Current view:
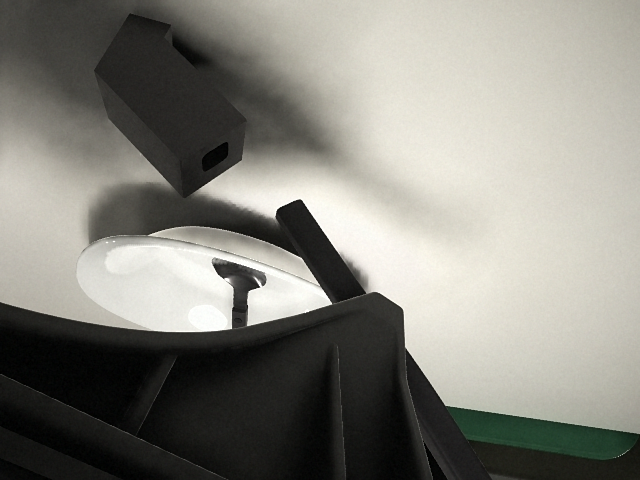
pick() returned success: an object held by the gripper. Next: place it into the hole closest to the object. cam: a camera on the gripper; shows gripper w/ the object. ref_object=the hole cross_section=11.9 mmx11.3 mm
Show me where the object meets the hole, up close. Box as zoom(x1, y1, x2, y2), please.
zoom(150, 70, 410, 330)
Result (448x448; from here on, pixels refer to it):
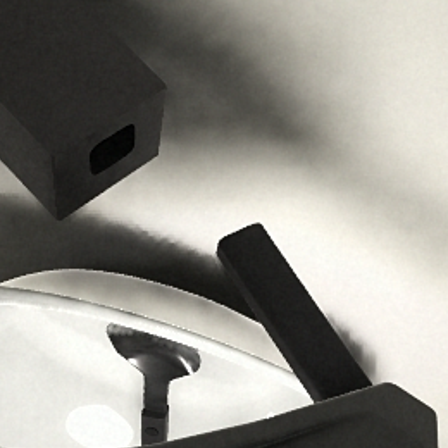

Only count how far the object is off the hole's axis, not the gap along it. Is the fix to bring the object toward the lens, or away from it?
Away from the lens, 2 mm.

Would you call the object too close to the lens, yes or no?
Yes
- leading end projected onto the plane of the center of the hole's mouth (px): [130, 127]

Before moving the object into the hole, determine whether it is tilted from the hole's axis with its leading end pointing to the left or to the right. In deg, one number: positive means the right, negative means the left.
11

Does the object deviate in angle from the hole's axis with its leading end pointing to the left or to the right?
right
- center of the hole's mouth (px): [112, 150]

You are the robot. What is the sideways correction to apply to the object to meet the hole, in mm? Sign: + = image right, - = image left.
-6 mm

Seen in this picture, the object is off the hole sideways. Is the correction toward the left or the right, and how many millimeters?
Toward the left, 6 mm
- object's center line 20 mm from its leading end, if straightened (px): [307, 307]
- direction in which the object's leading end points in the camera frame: [-0.55, -0.82, 0.17]
